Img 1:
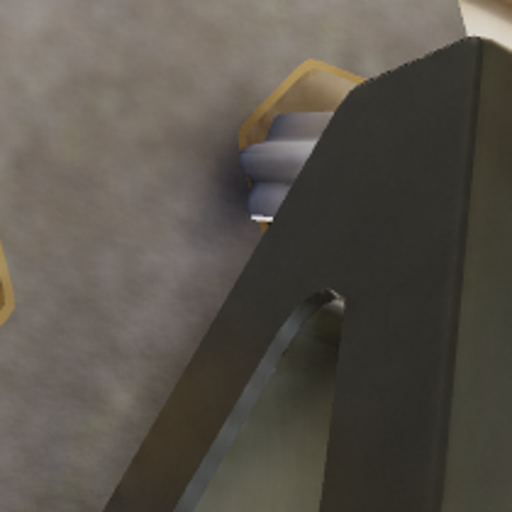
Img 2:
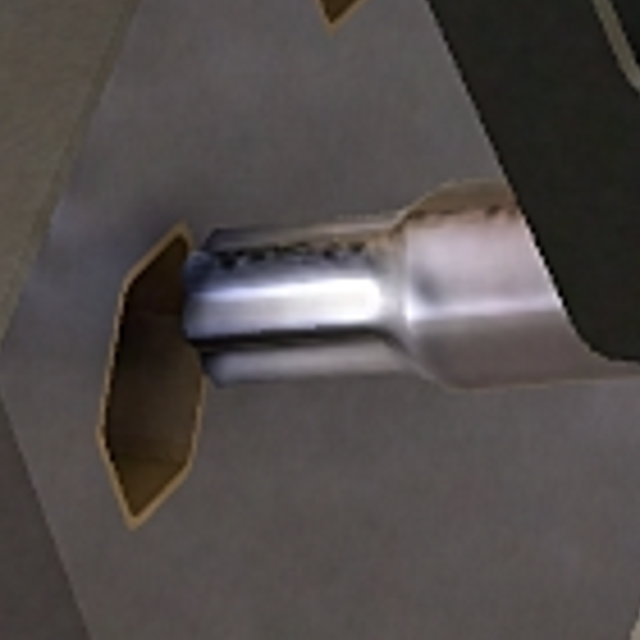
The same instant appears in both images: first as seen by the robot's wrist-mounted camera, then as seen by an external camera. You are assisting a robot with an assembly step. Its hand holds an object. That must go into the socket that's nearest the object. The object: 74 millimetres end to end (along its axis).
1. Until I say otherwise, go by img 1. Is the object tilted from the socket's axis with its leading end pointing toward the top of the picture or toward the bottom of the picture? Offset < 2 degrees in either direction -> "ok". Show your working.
Leading end at (286, 174)
10 mm back along its center line: (359, 175)
If it were straight, that would be at (367, 144)
The difference has a component of 26.1 px toward the bottom of the picture
At about 15.82 px/mm, that's 26.1 / 15.82 = 1.6 mm
Its tail end leans asin(1.6 / 10) = 9° that way, so its leading end points toward the top of the picture
So: up

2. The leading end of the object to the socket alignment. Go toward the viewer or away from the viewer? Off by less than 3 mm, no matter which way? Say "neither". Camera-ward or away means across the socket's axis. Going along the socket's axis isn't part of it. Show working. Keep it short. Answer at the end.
Img 1: leading end at (286, 174), socket at (338, 170)
Img 2: leading end at (206, 309), socket at (157, 375)
Let g be the gap along the axis, d the offset away from img 1's camera, and s the offset downward in img 1
s ≈ -0.9 mm
In img 1 it looks -3.4 mm out along the axis: 0.57 g + 0.82 d = -3.4
In img 2 it looks 2.1 mm out along the axis: 0.93 g - 0.17 d - 0.31 s = 2.1
Solving: g = 1.1 mm, d = -4.9 mm
So: away

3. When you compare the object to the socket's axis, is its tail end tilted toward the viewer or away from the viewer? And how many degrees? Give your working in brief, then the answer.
Leading end at (286, 174)
10 mm back along its center line: (359, 175)
If it were straight, that would be at (367, 144)
The difference has a component of 16.6 px toward the viewer
At about 12.94 px/mm, that's 16.6 / 12.94 = 1.3 mm
Its tail end leans asin(1.3 / 10) = 7° that way, so its leading end points away from the viewer
So: toward, 7 degrees
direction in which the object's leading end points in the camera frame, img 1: [-0.48, 0.01, 0.88]
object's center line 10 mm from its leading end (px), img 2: (382, 293)
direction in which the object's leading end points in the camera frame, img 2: [-0.91, 0.07, 0.41]
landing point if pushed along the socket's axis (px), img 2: (188, 306)
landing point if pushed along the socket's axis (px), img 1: (279, 177)
